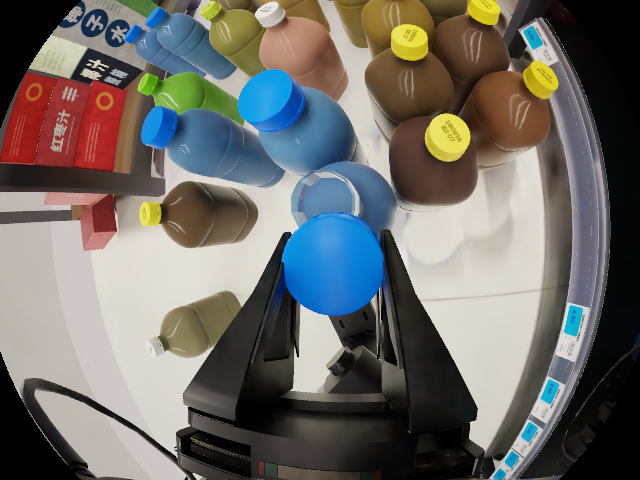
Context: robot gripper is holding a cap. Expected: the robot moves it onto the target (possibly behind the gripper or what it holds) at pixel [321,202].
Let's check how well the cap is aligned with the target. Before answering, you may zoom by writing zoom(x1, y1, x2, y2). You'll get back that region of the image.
zoom(200, 100, 490, 390)
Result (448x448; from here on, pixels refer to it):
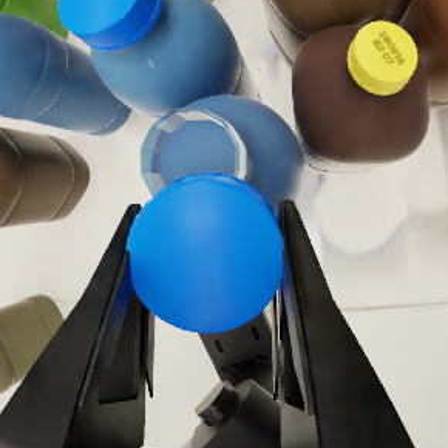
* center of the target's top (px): (187, 158)
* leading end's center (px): (209, 244)
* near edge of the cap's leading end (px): (281, 238)
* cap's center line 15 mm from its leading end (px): (204, 257)
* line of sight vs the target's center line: 19°
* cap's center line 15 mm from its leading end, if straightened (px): (194, 252)
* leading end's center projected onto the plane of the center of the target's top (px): (218, 239)
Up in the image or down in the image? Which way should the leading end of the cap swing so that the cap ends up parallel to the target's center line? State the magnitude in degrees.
down, 5°
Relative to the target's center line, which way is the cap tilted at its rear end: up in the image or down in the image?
down
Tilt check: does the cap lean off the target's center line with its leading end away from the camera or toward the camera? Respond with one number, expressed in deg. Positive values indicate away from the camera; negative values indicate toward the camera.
10
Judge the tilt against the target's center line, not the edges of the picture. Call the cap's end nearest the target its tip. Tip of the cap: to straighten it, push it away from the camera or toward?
Toward
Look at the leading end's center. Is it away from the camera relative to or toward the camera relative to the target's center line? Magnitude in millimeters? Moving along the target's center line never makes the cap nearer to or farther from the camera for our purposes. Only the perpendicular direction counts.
toward, 8.5 mm
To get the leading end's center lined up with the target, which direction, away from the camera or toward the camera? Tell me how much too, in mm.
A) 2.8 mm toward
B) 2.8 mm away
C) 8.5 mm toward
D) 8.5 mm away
D
